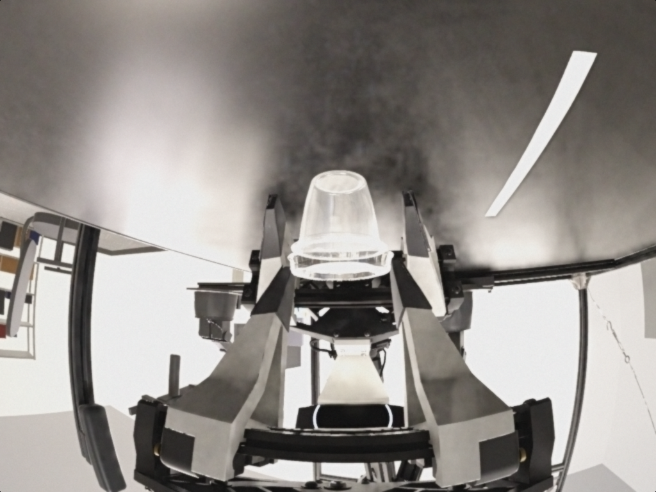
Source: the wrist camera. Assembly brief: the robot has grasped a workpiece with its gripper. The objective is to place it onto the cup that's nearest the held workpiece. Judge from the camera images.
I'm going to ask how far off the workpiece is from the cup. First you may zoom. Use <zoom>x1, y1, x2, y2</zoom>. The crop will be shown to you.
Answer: <zoom>220, 150, 390, 320</zoom>
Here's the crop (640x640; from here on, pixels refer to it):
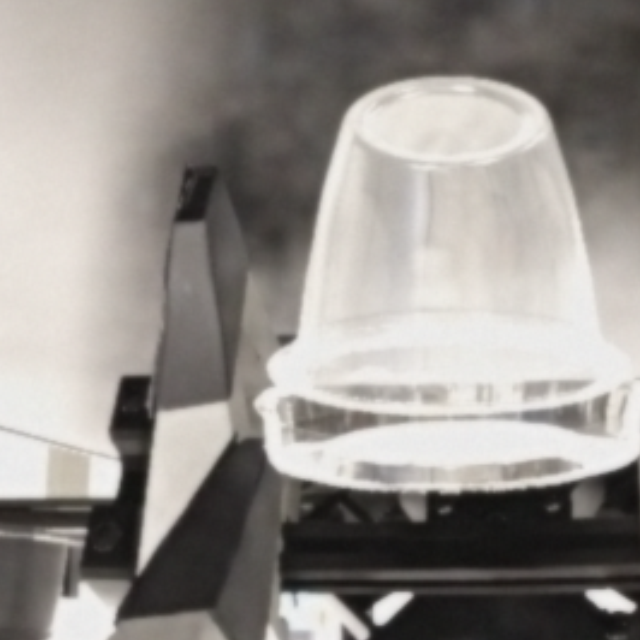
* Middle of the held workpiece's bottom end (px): (454, 406)
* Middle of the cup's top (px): (448, 382)
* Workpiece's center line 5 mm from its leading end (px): (455, 447)
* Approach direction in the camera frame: [0.00, -0.97, 0.23]
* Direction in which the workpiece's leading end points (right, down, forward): [-0.02, -0.97, 0.24]
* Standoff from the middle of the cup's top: 3.4 mm
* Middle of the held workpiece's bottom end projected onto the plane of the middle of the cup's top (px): (454, 378)
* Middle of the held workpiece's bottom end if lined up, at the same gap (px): (448, 409)
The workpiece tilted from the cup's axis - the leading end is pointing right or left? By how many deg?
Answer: 1° left
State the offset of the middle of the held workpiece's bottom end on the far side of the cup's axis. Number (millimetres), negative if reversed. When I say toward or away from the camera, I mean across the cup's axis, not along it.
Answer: -2.3
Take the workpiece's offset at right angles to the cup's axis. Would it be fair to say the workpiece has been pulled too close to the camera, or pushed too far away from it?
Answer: pulled
